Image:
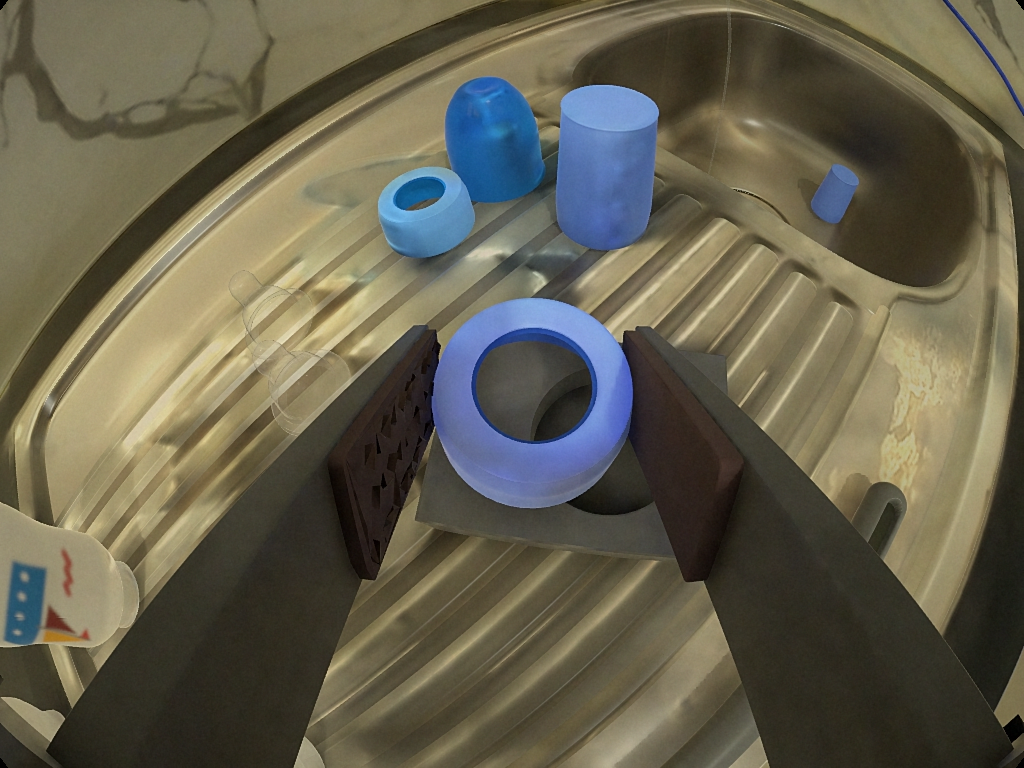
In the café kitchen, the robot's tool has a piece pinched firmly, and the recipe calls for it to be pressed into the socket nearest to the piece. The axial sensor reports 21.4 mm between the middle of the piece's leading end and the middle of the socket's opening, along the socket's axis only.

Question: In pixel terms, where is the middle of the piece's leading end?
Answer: [531, 415]

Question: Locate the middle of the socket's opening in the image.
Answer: [608, 436]

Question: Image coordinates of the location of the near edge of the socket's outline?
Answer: [602, 515]

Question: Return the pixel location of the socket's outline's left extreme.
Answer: [530, 429]

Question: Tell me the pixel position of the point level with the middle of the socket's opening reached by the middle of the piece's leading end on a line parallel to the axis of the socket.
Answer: [535, 441]

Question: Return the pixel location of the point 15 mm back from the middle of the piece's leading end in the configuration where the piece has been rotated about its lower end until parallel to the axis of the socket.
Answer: [526, 390]

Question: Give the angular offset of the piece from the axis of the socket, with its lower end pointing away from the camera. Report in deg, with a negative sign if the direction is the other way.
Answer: 1

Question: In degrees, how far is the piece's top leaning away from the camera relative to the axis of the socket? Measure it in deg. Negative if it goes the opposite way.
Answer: -1

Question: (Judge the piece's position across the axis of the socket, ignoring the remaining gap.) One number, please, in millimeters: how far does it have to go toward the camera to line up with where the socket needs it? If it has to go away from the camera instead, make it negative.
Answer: -3 mm

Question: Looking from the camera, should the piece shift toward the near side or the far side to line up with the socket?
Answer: Far side

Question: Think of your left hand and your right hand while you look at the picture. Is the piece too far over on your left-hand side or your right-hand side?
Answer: It's too far over on the left-hand side.

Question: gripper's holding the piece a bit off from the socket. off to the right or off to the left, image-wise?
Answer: to the left

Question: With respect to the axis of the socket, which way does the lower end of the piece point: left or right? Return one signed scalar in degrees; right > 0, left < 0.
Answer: -6

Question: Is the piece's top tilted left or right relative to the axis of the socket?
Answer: Right

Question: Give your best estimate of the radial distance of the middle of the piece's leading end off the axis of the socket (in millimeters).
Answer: 21 mm
